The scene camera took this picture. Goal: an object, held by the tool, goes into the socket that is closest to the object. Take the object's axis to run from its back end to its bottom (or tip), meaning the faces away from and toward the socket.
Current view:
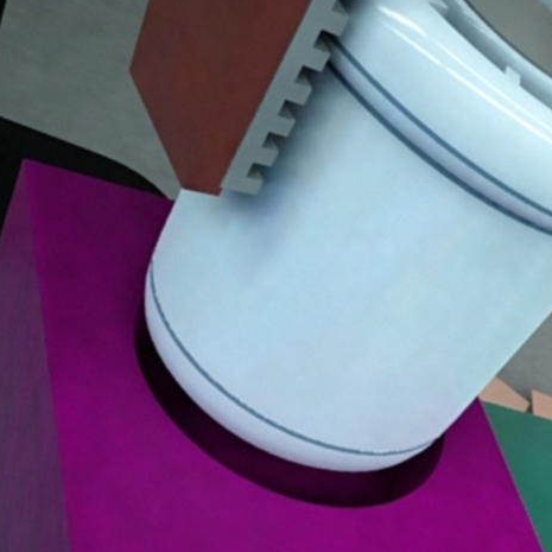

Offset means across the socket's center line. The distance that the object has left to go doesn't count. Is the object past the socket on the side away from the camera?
Yes
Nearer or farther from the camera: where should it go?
nearer
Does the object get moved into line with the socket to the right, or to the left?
right
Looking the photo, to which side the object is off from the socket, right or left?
Left
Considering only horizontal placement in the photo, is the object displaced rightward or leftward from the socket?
It's displaced leftward.
